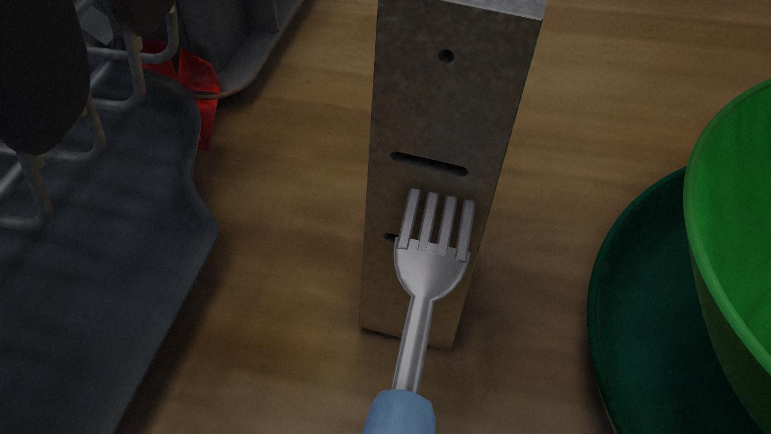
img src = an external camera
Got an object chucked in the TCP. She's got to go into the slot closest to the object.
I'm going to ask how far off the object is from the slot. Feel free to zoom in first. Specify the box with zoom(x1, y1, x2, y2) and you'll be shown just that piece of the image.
zoom(250, 40, 630, 420)
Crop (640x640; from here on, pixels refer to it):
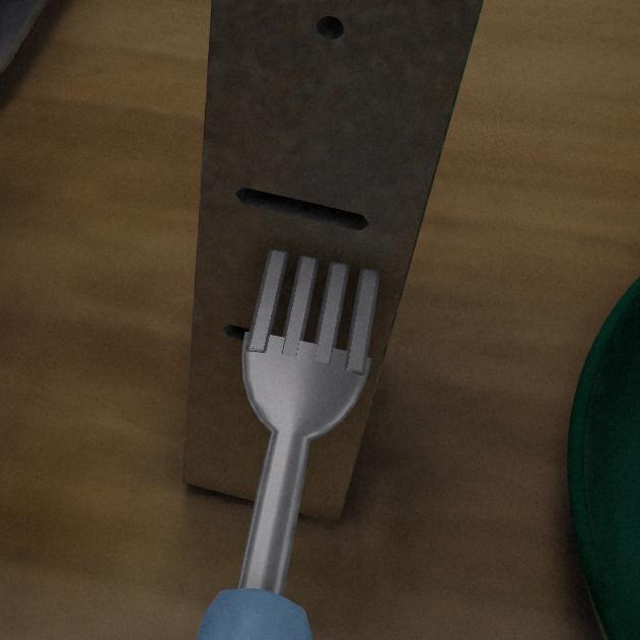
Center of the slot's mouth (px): (301, 208)
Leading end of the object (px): (324, 261)
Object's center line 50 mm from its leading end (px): (268, 554)
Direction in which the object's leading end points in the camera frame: [0.19, -0.77, 0.60]
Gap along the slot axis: 1.4 mm
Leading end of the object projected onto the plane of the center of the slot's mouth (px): (326, 254)

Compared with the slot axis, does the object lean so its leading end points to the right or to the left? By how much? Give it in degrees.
Left, 4°

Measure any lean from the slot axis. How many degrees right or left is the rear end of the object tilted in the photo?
4° right.

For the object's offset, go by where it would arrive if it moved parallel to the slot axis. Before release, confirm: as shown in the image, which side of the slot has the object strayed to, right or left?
Right

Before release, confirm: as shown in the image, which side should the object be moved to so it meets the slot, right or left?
Left

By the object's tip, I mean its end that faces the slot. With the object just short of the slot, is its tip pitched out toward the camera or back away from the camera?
Out toward the camera

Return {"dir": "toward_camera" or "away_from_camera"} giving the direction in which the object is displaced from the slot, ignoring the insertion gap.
{"dir": "away_from_camera"}
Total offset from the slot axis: 9.9 mm
